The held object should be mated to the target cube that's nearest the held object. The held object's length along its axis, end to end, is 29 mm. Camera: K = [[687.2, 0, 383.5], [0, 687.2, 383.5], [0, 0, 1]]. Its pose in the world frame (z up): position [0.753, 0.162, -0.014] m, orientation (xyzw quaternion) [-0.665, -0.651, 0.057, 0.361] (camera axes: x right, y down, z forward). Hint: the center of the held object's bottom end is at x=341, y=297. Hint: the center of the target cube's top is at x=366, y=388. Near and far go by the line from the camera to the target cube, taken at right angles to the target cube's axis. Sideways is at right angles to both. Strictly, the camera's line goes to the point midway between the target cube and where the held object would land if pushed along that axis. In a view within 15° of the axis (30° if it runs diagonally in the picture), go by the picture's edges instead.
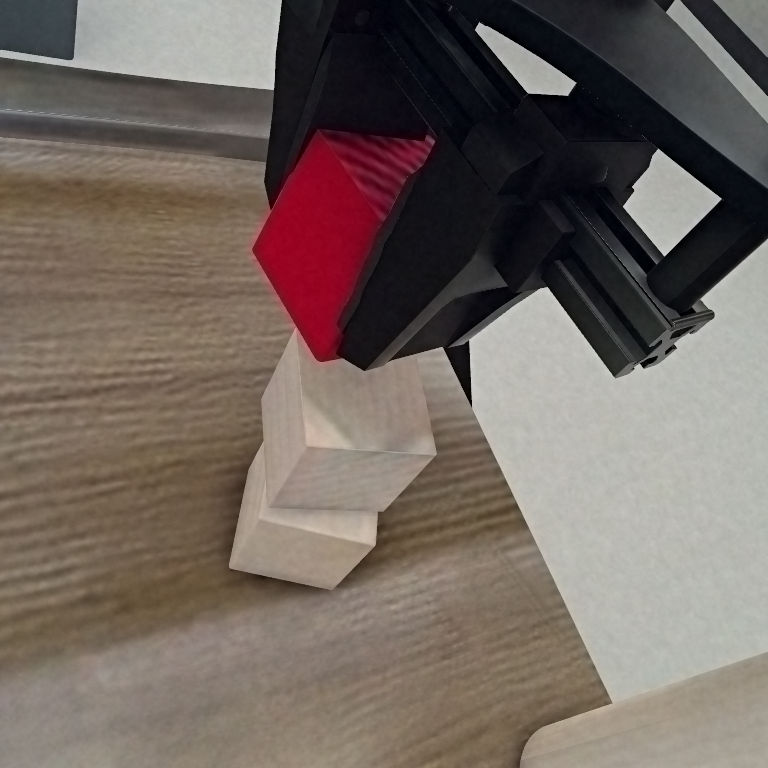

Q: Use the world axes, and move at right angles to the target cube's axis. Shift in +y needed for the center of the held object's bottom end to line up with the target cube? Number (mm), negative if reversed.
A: 10.3
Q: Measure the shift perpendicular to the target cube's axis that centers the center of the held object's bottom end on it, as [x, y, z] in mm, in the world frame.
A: [10.5, 10.3, 0.0]
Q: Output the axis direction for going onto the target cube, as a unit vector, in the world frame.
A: [0.00, 0.00, -1.00]
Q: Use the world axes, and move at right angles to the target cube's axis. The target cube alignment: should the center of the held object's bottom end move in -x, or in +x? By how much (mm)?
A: +x, 10.5 mm
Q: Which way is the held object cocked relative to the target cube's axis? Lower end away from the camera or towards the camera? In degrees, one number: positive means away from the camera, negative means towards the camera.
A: -5
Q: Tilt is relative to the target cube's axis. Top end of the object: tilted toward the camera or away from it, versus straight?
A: Away
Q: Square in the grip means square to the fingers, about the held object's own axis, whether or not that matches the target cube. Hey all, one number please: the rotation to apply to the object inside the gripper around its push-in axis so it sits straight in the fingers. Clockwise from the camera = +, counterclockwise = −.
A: 2°
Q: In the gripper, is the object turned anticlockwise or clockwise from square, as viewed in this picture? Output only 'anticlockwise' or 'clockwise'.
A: anticlockwise
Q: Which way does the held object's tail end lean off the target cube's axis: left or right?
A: right
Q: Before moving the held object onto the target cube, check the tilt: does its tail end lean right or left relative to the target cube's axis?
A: right
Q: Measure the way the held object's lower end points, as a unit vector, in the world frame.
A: [0.05, -0.10, -0.99]
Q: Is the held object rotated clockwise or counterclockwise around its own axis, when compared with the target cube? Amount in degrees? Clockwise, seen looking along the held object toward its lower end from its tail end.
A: counterclockwise, 23 degrees
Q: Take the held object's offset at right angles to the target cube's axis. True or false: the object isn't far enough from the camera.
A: False
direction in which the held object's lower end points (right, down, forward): [-0.48, 0.58, 0.66]
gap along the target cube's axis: 15.6 mm
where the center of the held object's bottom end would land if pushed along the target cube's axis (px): x=316, y=343
